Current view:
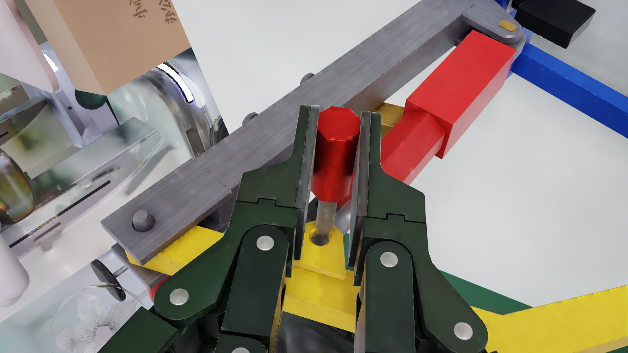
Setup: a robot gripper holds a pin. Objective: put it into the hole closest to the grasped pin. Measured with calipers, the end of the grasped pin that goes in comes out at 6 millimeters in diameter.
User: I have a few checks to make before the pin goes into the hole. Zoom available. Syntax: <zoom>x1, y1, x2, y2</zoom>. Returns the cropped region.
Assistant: <zoom>270, 160, 380, 270</zoom>
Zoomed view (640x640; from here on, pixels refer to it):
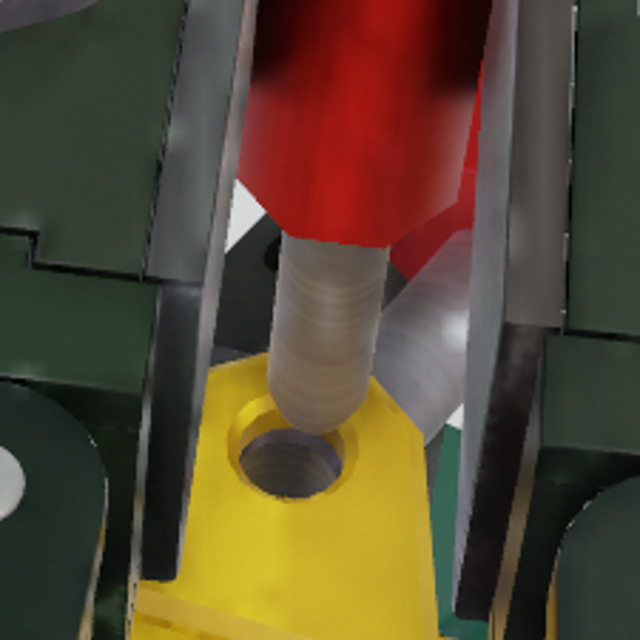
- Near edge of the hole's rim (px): (286, 494)
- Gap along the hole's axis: 2 mm
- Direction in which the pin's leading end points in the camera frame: [-0.05, 0.58, 0.81]
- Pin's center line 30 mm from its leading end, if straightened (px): (356, 78)
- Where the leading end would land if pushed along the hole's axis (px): (312, 423)
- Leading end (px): (314, 401)
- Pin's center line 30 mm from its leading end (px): (353, 109)

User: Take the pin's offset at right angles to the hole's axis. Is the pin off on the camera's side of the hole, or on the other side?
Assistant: the other side

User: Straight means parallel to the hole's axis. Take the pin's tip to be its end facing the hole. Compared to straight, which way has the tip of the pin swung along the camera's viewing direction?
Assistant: Away from the camera

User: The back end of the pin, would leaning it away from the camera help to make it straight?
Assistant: Yes

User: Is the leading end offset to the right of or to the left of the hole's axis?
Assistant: Right

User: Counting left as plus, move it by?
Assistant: 1 mm
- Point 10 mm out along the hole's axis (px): (304, 350)
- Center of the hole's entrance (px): (292, 448)
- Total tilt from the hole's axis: 4 degrees
